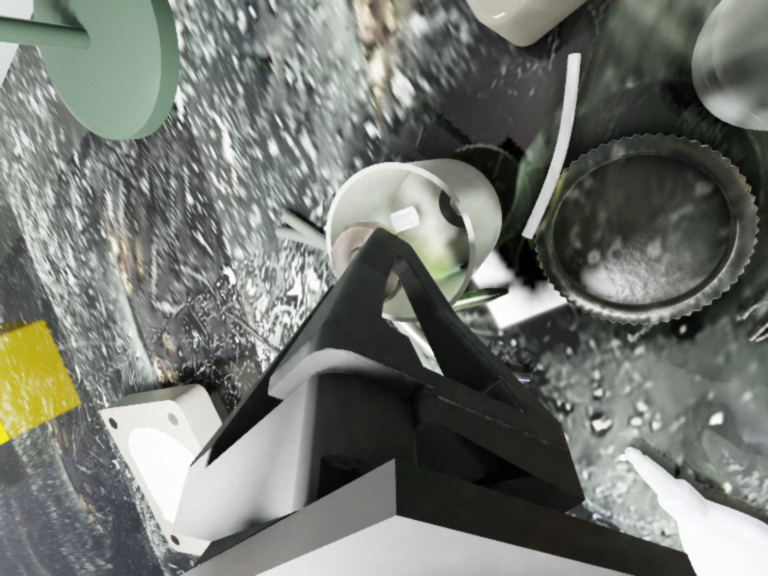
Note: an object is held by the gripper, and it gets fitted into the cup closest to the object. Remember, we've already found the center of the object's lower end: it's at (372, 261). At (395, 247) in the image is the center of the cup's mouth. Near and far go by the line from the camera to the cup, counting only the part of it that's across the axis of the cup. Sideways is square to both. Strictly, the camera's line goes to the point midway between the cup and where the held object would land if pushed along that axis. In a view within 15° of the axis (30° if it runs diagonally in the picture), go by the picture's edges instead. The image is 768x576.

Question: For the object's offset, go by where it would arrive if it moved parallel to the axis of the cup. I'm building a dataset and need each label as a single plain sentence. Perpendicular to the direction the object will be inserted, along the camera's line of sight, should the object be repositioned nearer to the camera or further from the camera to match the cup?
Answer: It should be repositioned nearer to the camera.
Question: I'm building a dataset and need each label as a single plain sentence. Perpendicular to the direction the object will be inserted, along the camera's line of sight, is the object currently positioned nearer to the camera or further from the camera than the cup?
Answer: It is positioned further from the camera.
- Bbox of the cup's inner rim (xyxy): [330, 168, 470, 317]
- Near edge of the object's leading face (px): (403, 242)
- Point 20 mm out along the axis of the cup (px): (369, 262)
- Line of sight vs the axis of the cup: 29°
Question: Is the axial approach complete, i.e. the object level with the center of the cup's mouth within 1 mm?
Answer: No
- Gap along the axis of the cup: 5.1 mm
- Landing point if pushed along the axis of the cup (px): (378, 257)
